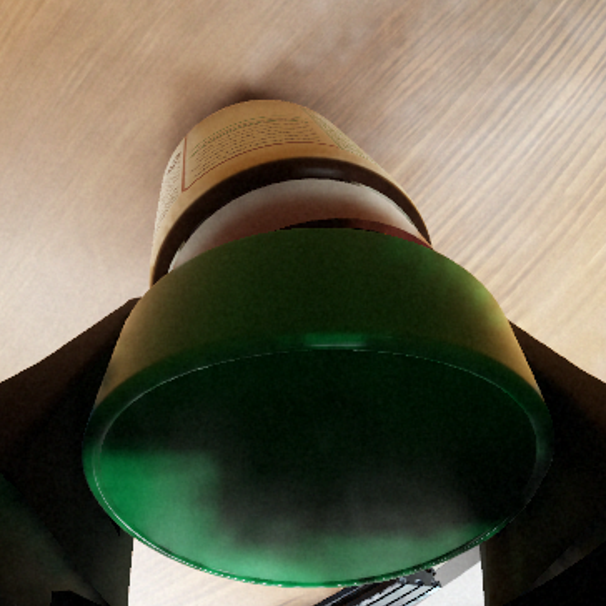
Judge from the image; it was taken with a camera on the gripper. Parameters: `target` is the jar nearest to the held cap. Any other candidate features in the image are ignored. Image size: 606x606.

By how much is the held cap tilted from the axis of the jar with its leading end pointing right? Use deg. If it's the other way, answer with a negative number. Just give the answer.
12
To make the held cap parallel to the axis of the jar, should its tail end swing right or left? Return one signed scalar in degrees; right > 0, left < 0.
12
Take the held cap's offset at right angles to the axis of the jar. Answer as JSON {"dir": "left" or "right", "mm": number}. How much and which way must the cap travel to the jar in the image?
{"dir": "right", "mm": 3.6}
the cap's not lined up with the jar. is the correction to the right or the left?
to the right
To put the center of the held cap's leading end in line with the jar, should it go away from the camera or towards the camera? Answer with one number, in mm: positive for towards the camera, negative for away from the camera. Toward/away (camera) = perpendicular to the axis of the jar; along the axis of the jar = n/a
-3.5
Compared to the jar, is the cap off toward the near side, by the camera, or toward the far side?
Toward the near side, 3.5 mm.
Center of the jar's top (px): [321, 356]
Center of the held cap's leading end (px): [316, 403]
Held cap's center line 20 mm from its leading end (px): [320, 506]
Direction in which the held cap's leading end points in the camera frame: [-0.01, -0.41, 0.91]
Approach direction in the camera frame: [-0.21, -0.37, 0.90]
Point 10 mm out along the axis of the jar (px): [334, 392]
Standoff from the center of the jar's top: 14.2 mm
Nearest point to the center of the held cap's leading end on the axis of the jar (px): [341, 409]
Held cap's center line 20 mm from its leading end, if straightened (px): [349, 500]
